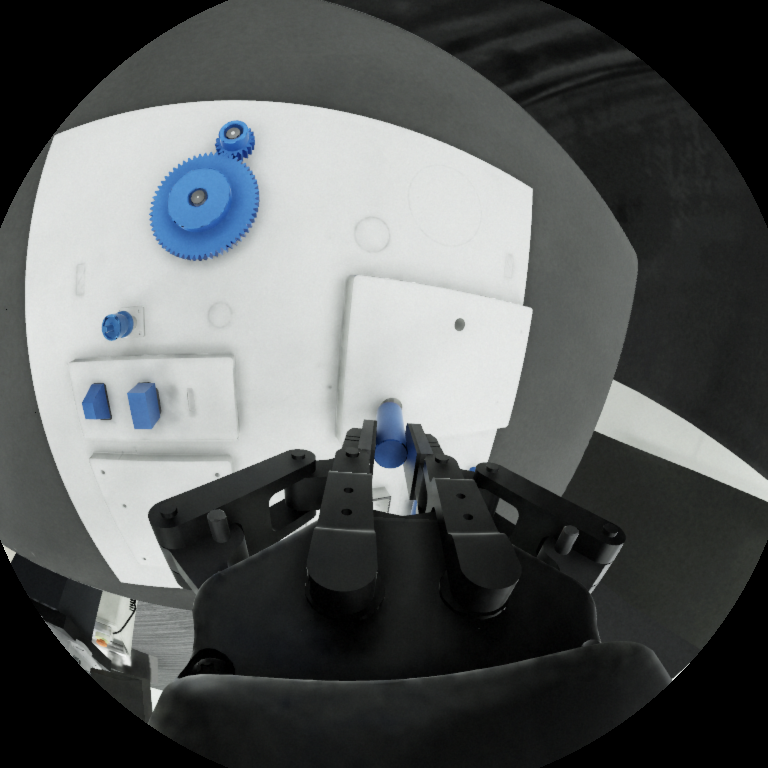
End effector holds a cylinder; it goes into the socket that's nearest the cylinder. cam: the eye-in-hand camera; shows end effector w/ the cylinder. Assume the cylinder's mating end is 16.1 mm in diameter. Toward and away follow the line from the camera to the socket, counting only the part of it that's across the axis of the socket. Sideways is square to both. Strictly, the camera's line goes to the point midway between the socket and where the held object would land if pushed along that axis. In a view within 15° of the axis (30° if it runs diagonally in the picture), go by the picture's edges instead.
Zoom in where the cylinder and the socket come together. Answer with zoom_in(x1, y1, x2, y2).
zoom_in(340, 330, 480, 470)
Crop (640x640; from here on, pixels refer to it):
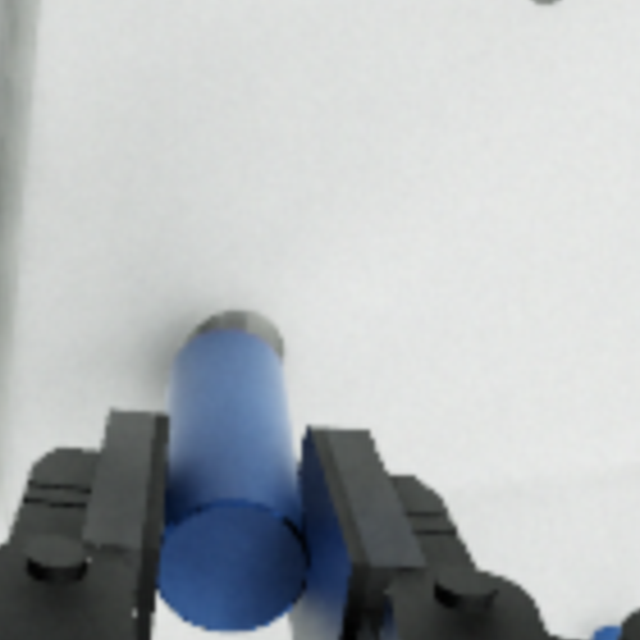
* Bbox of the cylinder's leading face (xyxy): [167, 326, 284, 434]
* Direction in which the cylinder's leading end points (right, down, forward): [0.00, -0.28, 0.96]
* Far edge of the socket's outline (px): x=265, y=400
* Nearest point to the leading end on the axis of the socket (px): x=245, y=379
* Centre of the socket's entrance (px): x=231, y=366
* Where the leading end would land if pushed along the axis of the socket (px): x=212, y=366
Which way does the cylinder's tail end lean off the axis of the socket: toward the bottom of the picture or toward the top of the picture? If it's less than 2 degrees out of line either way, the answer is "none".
Down
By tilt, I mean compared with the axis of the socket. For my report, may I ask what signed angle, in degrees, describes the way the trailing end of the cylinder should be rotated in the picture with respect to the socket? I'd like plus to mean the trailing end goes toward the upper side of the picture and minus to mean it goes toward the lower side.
+15°
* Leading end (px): x=226, y=381
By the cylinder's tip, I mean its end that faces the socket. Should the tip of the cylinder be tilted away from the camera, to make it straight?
No
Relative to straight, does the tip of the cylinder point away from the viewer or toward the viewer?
away
